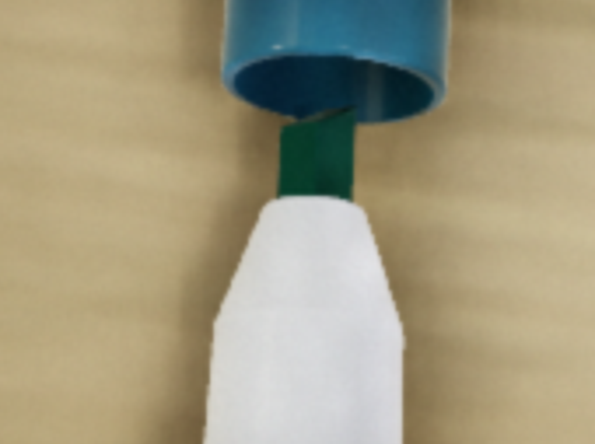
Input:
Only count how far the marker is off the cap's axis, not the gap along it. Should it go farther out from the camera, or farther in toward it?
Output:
Farther in toward the camera, 2 mm.

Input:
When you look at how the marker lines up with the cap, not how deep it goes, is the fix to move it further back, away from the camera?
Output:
No

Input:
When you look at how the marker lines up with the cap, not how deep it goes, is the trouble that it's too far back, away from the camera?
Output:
Yes
